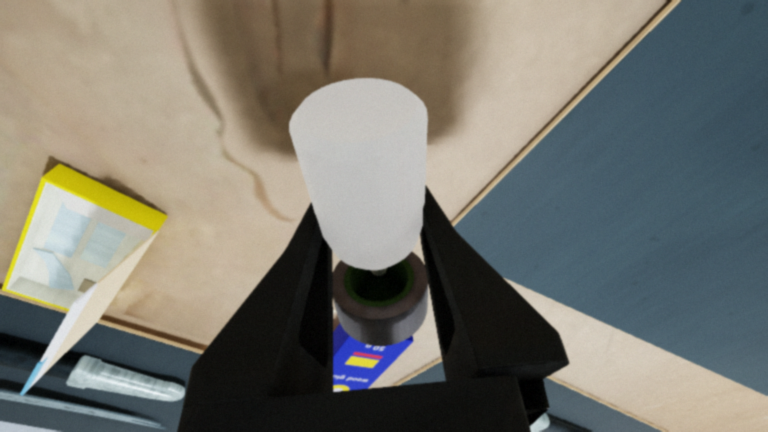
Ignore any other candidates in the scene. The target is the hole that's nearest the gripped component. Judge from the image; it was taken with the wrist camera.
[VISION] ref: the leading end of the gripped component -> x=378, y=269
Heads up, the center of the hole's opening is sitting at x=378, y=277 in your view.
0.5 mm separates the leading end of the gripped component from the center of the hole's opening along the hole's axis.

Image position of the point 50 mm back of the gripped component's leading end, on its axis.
x=368, y=189
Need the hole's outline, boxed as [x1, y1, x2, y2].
[349, 255, 408, 301]
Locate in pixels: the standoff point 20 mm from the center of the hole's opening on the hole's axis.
x=375, y=245
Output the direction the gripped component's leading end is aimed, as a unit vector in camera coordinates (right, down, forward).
[0.06, 0.67, 0.74]
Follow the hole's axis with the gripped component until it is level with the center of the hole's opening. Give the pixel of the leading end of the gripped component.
x=379, y=269
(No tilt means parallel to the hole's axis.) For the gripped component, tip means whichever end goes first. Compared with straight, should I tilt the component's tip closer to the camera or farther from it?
Closer to the camera.
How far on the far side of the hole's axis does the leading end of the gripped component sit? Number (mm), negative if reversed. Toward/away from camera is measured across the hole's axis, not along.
4
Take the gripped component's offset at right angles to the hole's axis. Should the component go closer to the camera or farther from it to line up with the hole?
Closer
